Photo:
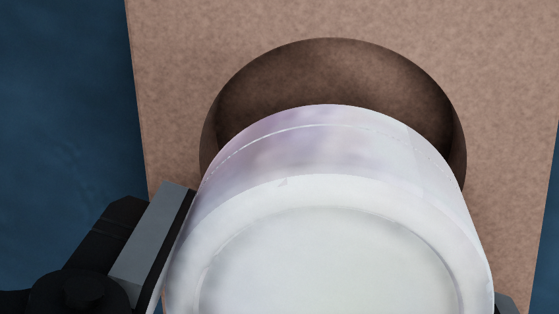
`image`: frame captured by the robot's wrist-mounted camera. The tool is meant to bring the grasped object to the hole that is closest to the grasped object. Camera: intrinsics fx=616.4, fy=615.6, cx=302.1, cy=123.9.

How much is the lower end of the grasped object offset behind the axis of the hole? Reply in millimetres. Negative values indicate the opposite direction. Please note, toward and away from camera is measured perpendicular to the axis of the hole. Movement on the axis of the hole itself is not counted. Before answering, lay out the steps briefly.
Leading end at [328, 224], hole at [330, 167]
Gap along the axis ≈ 6.2 mm
Pushed straight in, it lands at [329, 210]
Its miss has a component of 43.3 px away from the viewer
Scale that way ≈ 3.84 px/mm
Offset = 43.3 / 3.84 = 11.3 mm
Answer: 11.3
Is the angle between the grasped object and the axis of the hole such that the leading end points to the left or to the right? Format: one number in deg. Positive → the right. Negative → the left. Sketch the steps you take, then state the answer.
Leading end at [328, 224]
20 mm back along its center line: [327, 281]
If it were straight, that would be at [325, 279]
The difference has a component of 2.6 px to the right
At about 5.17 px/mm, that's 2.6 / 5.17 = 0.5 mm
Its back end leans asin(0.5 / 20) = 1° that way, so its leading end points to the left
Answer: -1
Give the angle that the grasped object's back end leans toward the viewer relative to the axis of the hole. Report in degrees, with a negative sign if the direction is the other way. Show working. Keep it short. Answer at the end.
If it were straight, the grasped object would be seen about 32° from end-on
It's seen about 33° from end-on
Its back end leans 33 - 32 = 1° away from the viewer, so its leading end points toward the viewer
Answer: -1
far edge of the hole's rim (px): [324, 277]
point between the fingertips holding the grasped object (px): [322, 282]
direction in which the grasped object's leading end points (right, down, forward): [0.05, -0.40, 0.92]
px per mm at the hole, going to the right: 4.4
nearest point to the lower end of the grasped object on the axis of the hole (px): [330, 180]
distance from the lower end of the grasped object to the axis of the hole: 11.3 mm
